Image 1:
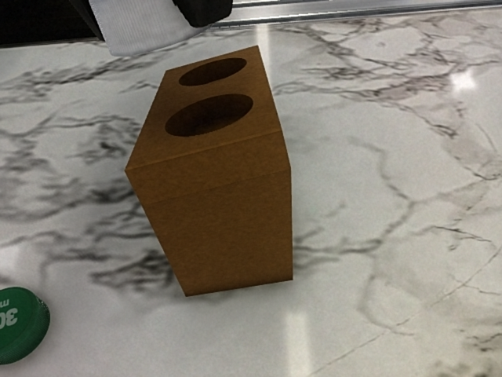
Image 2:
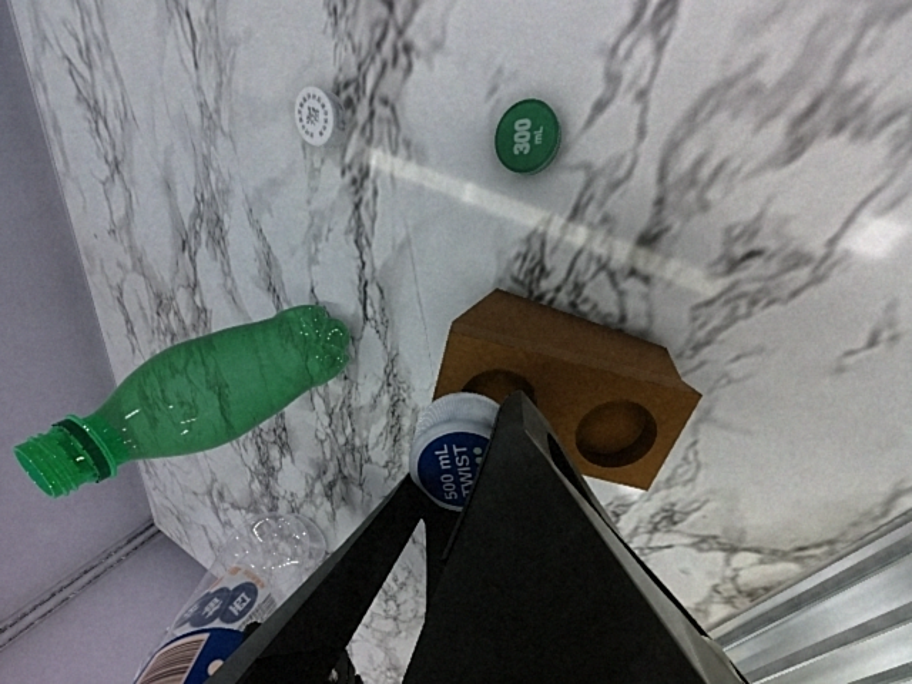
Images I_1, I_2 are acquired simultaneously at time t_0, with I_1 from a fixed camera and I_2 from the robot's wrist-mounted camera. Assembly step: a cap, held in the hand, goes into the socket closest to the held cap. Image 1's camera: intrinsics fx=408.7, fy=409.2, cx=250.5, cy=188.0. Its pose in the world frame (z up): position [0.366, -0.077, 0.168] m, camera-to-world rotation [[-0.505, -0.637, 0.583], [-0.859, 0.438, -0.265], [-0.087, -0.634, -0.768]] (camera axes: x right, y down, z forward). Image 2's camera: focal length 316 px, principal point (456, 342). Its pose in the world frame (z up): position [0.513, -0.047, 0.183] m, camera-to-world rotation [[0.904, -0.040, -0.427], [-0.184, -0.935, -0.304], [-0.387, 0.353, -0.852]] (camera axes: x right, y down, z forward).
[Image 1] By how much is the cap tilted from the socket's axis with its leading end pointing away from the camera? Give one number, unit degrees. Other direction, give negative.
0
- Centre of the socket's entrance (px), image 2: (497, 405)
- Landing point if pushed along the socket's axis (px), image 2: (468, 390)
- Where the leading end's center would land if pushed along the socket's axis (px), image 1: (196, 132)
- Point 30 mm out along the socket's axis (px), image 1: (179, 25)
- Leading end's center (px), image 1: (162, 37)
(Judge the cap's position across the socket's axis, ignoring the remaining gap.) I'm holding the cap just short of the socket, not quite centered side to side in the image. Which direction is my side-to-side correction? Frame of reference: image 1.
Rightward.
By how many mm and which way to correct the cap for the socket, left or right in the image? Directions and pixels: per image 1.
5.7 mm right
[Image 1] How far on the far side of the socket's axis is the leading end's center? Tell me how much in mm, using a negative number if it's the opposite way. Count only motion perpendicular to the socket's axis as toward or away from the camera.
-12.4
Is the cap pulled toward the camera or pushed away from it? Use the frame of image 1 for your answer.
pulled
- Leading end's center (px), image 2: (465, 436)
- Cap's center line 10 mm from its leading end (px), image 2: (463, 457)
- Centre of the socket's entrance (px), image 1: (208, 113)
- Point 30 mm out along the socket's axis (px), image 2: (502, 454)
